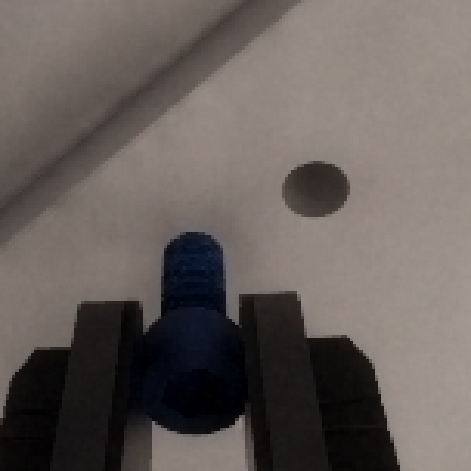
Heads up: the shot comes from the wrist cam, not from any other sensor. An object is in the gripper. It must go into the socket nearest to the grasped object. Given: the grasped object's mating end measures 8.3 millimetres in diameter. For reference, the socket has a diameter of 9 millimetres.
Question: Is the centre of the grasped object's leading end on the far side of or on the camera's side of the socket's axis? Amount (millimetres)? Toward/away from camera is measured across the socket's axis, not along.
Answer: far side, 5.5 mm

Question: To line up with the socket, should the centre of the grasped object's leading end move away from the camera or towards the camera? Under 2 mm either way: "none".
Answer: towards

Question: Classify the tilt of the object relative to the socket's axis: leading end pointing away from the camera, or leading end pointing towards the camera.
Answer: away

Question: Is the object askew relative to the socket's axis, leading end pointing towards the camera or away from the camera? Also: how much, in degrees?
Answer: away, 4°

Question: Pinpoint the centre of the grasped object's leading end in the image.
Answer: x=193, y=256

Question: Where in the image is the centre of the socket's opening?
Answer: x=315, y=190

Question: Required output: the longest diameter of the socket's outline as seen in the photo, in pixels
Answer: 66 px

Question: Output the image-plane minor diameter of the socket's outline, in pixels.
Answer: 54 px

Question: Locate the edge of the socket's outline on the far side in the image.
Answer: x=315, y=217

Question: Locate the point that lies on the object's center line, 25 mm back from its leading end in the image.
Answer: x=191, y=375

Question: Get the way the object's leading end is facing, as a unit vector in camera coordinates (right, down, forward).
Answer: [0.04, -0.51, 0.86]

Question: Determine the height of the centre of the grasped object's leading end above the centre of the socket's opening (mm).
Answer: 6.3 mm

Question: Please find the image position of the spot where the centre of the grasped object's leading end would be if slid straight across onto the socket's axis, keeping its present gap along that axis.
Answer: x=319, y=217

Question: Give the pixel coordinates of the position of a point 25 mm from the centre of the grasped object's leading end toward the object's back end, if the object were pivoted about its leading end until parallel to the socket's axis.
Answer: x=189, y=387

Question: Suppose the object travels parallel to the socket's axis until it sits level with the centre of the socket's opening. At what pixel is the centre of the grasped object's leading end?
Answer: x=194, y=228
